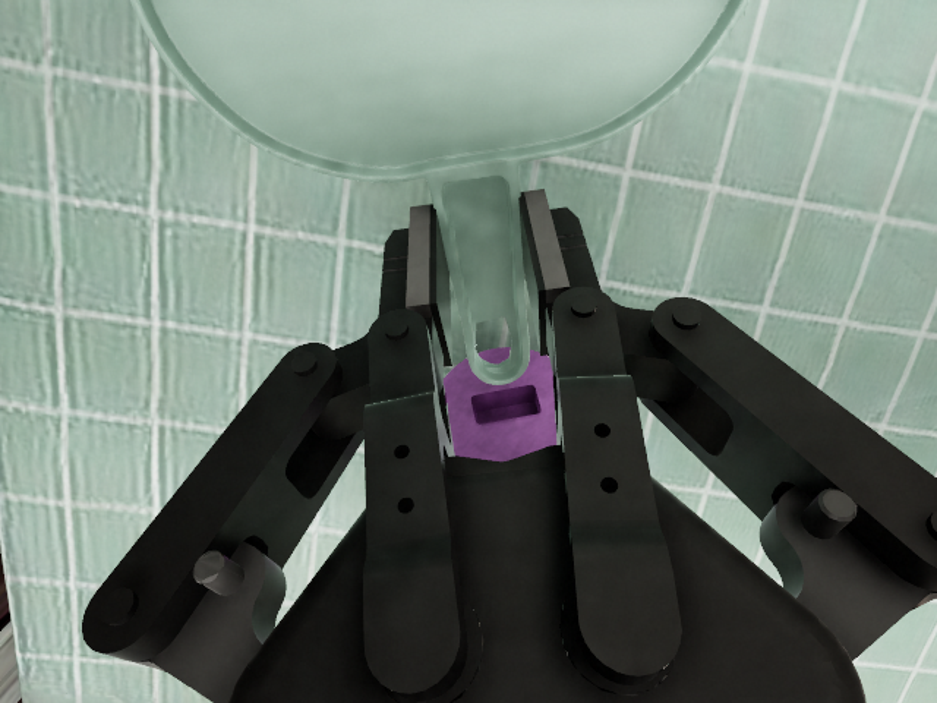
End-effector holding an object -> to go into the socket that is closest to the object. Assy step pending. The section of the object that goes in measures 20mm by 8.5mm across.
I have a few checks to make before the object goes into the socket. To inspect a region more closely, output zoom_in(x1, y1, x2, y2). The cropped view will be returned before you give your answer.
zoom_in(360, 160, 690, 490)
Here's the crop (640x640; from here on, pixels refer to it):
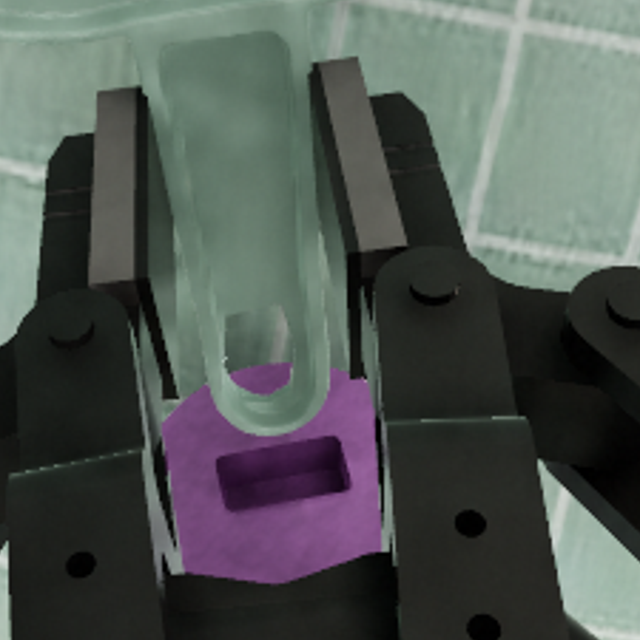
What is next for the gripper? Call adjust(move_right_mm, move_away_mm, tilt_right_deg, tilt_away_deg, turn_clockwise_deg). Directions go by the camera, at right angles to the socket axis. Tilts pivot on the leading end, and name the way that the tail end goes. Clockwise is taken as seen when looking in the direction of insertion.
adjust(0.2, 0.0, 0, -4, -5)
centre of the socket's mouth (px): (282, 473)
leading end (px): (274, 421)
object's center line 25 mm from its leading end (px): (259, 320)
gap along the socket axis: 17 mm
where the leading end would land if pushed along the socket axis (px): (281, 472)
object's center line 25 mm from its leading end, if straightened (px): (261, 328)
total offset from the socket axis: 0 mm
